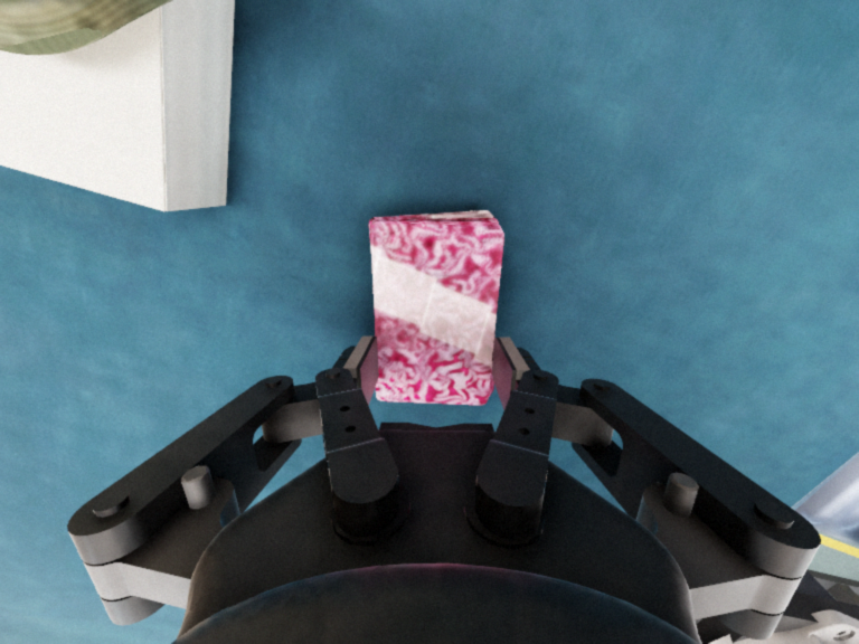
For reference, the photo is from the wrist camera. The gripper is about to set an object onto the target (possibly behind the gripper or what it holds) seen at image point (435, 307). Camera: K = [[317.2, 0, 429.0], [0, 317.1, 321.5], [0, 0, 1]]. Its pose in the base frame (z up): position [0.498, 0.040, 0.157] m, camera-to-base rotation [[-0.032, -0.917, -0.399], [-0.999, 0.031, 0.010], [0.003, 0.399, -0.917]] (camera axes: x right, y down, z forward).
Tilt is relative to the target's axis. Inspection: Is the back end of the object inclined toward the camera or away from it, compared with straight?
The back end is inclined 7° toward the camera.

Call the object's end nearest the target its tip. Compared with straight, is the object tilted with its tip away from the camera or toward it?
It's tilted with its tip away from the camera.

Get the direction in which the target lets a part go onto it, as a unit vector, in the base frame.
[0.00, 0.00, -1.00]

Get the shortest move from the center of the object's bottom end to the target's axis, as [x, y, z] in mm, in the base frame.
[0.4, -0.2, 0.0]

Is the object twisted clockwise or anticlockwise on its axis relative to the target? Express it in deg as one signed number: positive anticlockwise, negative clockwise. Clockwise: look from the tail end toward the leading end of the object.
0

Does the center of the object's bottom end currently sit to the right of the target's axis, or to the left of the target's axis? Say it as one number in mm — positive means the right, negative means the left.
-0.2

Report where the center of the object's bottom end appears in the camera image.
(435, 314)

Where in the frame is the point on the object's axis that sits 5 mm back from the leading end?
(435, 317)

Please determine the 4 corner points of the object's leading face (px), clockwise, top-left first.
(369, 220), (499, 216), (493, 394), (382, 396)

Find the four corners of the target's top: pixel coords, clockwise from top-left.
(369, 220), (498, 215), (489, 378), (386, 381)

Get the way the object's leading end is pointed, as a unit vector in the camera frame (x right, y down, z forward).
[0.02, -0.29, 0.96]

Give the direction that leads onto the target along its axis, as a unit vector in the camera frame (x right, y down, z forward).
[0.00, -0.40, 0.92]

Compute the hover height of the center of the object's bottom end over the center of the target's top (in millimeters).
7.8

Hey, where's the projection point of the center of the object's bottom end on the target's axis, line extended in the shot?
(436, 313)

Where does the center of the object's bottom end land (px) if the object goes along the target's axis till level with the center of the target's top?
(435, 308)

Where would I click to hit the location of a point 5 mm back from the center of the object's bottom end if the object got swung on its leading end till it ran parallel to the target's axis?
(436, 318)

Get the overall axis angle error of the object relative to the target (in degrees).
7
